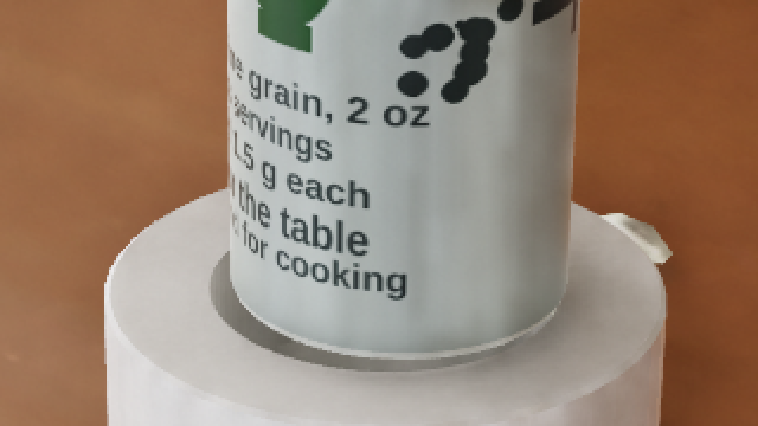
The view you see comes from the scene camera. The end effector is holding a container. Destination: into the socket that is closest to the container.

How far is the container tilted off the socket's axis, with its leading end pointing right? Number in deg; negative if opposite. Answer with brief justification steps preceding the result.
Leading end at (398, 282)
30 mm back along its center line: (403, 56)
If it were straight, that would be at (402, 57)
The difference has a component of 1.8 px right
At about 8.53 px/mm, that's 1.8 / 8.53 = 0.2 mm
Its tail end leans asin(0.2 / 30) = 0° that way
=> 0
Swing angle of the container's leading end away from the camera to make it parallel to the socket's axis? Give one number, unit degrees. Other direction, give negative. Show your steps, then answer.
If it were straight, the container would be seen about 62° from end-on
It's seen about 62° from end-on
Its tail end leans 62 - 62 = 0°
=> 0
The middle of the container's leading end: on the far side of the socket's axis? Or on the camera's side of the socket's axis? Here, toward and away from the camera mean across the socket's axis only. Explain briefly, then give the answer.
Leading end at (398, 282), socket at (384, 285)
Gap along the axis ≈ 0.9 mm
Pushed straight in, it lands at (398, 289)
Its miss has a component of 3.7 px towards the camera
Scale that way ≈ 3.83 px/mm
Offset = 3.7 / 3.83 = 1.0 mm
=> Camera's side
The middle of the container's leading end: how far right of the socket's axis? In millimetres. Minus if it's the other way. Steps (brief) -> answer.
Leading end at (398, 282), socket at (384, 285)
Gap along the axis ≈ 0.9 mm
Pushed straight in, it lands at (398, 289)
Its miss has a component of 14.4 px right
Scale that way ≈ 8.19 px/mm
Offset = 14.4 / 8.19 = 1.8 mm
=> +1.8
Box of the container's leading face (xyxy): [232, 209, 566, 364]
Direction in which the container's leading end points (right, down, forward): [0.01, 0.88, 0.48]
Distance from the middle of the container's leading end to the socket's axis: 2.0 mm
